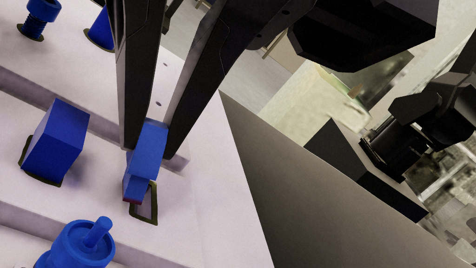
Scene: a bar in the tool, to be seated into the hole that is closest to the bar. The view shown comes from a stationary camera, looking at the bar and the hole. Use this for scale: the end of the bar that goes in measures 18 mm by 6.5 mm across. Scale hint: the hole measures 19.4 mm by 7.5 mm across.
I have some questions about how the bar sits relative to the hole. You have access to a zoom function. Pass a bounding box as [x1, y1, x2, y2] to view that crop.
[70, 90, 240, 260]
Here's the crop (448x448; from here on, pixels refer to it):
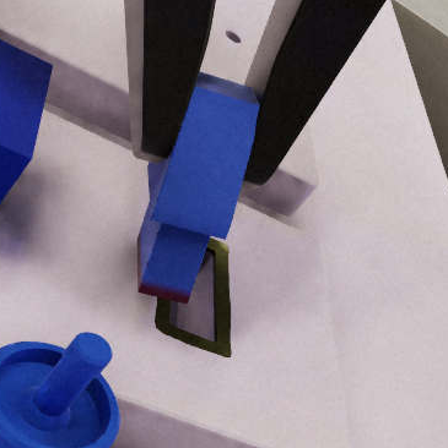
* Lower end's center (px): [160, 270]
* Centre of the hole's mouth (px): [193, 285]
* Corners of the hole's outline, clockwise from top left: [171, 231], [216, 250], [217, 344], [168, 324]
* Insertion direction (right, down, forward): [-0.62, 0.71, 0.34]
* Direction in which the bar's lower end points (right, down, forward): [-0.36, 0.92, 0.16]
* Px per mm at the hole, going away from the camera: 4.2
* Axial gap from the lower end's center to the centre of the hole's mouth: 3.9 mm
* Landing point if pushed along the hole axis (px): [145, 289]
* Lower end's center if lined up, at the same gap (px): [209, 266]

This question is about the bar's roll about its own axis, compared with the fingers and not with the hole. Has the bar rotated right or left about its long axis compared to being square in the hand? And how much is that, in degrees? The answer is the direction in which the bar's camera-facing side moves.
0°

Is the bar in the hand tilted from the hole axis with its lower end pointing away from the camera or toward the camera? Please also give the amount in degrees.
Toward, 12°

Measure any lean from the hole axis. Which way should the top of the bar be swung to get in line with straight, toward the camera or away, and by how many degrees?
Toward the camera, 12°

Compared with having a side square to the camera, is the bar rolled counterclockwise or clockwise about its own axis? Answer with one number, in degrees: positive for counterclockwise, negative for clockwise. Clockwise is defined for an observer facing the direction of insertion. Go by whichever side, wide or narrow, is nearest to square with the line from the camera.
+9

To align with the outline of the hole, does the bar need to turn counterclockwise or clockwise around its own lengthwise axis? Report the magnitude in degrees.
Counterclockwise, 5°

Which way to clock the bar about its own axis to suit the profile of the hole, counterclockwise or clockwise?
Counterclockwise

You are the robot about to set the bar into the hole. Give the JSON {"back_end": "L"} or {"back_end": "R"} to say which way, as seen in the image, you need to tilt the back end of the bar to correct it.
{"back_end": "R"}

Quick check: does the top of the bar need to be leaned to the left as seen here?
No.

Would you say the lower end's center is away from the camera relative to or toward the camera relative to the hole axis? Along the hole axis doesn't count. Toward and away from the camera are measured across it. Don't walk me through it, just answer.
Toward

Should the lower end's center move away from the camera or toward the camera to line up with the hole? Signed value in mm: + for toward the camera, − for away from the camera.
-7.5
